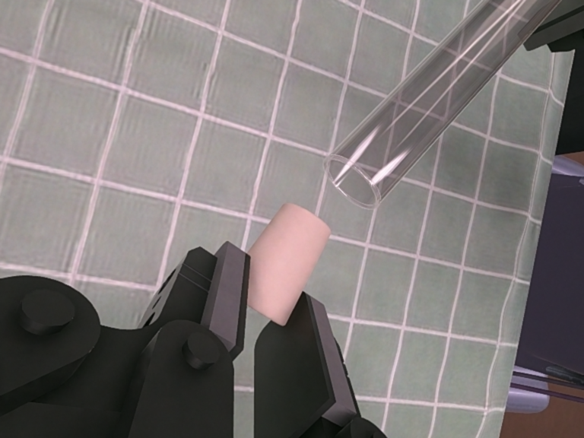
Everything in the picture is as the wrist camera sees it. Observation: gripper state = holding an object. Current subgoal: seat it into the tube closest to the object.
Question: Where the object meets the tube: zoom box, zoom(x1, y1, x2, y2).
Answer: zoom(210, 90, 440, 320)
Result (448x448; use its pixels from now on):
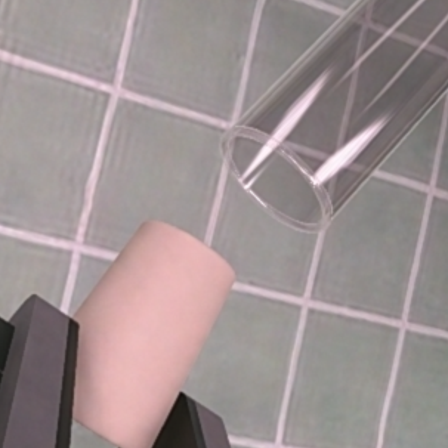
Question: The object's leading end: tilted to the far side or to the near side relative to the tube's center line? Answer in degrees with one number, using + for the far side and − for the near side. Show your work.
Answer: If it were straight, the object would be seen about 75° from end-on
It's seen about 76° from end-on
Its rear end leans 76 - 75 = 1° to the far side, so its leading end points to the near side
So: -1
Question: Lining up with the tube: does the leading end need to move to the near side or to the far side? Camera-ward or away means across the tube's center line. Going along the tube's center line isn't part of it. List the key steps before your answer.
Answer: Leading end at (190, 249), tube at (271, 184)
Gap along the axis ≈ 14.2 mm
Pushed straight in, it lands at (254, 181)
Its miss has a component of 8.6 px to the far side
Scale that way ≈ 2.8 px/mm
Offset = 8.6 / 2.8 = 3.1 mm
So: near side
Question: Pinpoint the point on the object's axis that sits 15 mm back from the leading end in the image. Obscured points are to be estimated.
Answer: (133, 340)
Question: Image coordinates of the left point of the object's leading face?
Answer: (143, 220)
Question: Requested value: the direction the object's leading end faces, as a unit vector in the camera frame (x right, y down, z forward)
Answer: [0.52, -0.83, 0.22]
